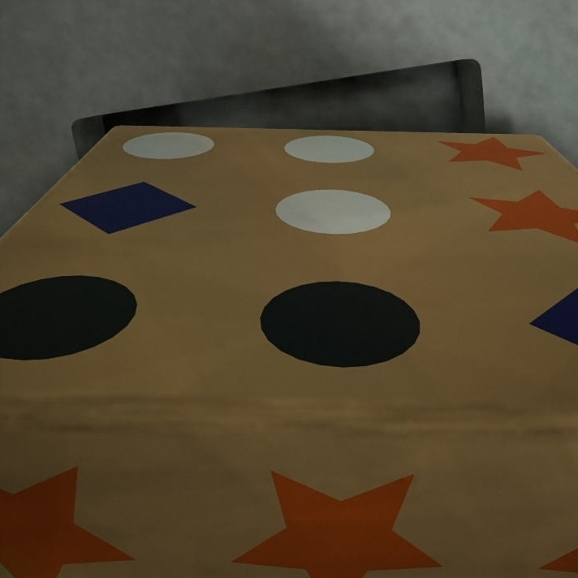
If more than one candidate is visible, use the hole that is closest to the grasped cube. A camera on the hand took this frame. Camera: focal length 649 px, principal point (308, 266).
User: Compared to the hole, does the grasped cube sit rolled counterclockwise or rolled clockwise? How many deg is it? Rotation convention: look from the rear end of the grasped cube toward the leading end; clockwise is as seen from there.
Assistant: Clockwise, 10°
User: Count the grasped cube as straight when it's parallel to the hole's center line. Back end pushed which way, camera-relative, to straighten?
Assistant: Toward the camera.
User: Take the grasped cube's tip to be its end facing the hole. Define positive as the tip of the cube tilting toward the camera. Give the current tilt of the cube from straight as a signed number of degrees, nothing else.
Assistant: 9
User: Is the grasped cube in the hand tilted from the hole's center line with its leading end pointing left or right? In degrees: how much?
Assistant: Right, 1°
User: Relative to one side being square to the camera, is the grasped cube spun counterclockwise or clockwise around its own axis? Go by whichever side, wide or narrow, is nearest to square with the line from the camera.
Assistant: Clockwise
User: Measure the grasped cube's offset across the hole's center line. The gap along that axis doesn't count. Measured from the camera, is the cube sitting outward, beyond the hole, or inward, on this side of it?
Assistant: Outward
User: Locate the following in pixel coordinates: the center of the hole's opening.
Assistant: (302, 283)
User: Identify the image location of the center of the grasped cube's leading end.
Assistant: (321, 312)
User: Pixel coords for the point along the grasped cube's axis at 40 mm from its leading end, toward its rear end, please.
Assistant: (324, 523)
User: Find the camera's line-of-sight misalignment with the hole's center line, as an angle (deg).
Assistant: 20°
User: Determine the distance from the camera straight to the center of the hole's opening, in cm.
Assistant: 10.4 cm
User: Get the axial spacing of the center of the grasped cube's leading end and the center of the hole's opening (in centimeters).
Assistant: 0.5 cm
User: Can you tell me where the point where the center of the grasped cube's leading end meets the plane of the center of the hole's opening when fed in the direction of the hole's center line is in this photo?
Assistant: (320, 300)
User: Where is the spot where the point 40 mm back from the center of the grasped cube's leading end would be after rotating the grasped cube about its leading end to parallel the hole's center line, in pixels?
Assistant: (331, 471)
